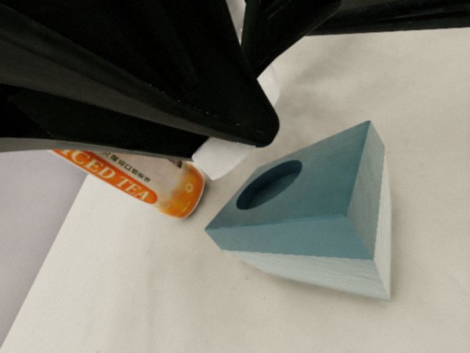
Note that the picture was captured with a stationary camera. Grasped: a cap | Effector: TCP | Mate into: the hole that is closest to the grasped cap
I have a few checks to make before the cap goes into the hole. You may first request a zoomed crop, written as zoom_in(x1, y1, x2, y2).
zoom_in(170, 90, 360, 280)
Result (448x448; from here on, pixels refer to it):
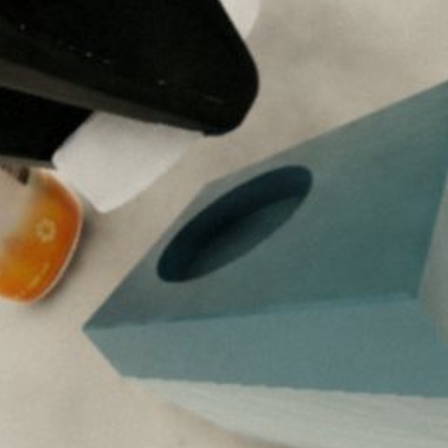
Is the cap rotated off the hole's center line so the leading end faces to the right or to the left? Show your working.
Leading end at (159, 151)
10 mm back along its center line: (120, 110)
If it were straight, that would be at (125, 106)
The difference has a component of 6.2 px to the left
At about 5.74 px/mm, that's 6.2 / 5.74 = 1.1 mm
Its tail end leans asin(1.1 / 10) = 6° that way, so its leading end points to the right
Answer: right
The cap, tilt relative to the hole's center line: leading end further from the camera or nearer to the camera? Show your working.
If it were straight, the cap would be seen about 84° from end-on
It's seen about 79° from end-on
Its tail end leans 84 - 79 = 5° nearer to the camera, so its leading end points further from the camera
Answer: further
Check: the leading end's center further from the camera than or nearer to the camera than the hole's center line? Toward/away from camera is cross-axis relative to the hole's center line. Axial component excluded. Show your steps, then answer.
Leading end at (159, 151), hole at (229, 220)
Gap along the axis ≈ 19.0 mm
Pushed straight in, it lands at (218, 232)
Its miss has a component of 3.9 px nearer to the camera
Scale that way ≈ 1.73 px/mm
Offset = 3.9 / 1.73 = 2.3 mm
Answer: nearer
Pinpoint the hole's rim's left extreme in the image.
(156, 271)
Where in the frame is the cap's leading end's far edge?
(151, 140)
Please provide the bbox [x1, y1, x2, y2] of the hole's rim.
[156, 165, 312, 282]
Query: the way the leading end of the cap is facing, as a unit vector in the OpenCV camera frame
[0.67, 0.69, 0.26]
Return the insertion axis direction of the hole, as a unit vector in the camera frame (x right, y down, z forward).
[0.59, 0.78, 0.20]
